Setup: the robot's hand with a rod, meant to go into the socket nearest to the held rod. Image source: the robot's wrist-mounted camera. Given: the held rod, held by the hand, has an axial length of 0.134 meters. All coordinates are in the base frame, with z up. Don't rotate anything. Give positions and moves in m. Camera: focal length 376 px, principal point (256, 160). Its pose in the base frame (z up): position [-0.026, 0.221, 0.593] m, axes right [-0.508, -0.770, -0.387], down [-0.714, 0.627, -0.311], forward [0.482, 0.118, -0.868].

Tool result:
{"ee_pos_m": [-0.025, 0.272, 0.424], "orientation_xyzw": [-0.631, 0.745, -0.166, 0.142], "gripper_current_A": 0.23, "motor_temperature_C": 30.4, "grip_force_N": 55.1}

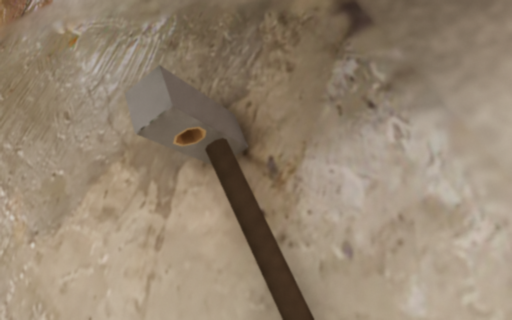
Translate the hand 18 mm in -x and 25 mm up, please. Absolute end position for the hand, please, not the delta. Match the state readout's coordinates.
[-0.043, 0.272, 0.449]
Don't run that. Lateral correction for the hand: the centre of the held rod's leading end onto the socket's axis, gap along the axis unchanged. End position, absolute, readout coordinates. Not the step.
[-0.023, 0.284, 0.423]
